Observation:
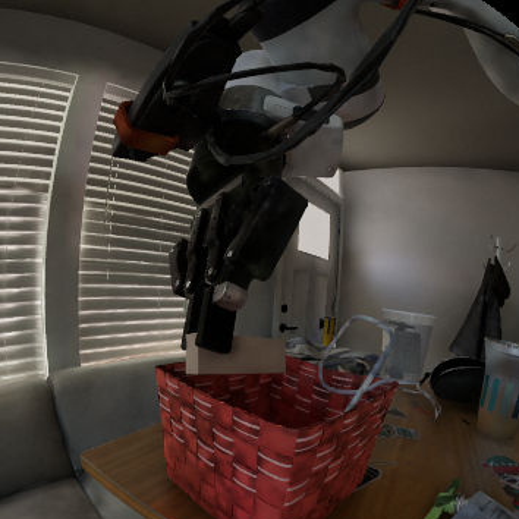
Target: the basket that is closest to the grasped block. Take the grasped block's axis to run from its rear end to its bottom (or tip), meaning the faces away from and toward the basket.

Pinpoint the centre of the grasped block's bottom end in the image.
(240,373)

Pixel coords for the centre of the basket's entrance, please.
(279,386)

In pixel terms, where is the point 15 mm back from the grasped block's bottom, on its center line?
(240,351)

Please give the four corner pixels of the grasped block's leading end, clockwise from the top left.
(185,374), (272,373), (286,373), (197,374)

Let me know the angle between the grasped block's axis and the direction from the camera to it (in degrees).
89

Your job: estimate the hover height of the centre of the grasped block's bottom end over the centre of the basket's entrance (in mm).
8.3

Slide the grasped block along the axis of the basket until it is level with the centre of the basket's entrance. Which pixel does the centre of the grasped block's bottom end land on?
(239,385)

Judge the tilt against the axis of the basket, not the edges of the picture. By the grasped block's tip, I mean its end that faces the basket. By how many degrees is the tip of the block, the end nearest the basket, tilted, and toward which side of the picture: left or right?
5° to the right

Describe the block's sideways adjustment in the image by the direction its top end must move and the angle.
Right, 5°

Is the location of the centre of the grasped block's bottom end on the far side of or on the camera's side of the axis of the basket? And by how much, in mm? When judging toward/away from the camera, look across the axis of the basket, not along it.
Can't tell exactly from this view: probably between 8.0 mm to the camera's side and 6.0 mm to the far side. A closer look or another angle would help.

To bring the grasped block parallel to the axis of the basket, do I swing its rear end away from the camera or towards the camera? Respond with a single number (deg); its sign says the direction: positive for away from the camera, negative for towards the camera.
-14

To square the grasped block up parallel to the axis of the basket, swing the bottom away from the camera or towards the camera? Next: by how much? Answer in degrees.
14 degrees away
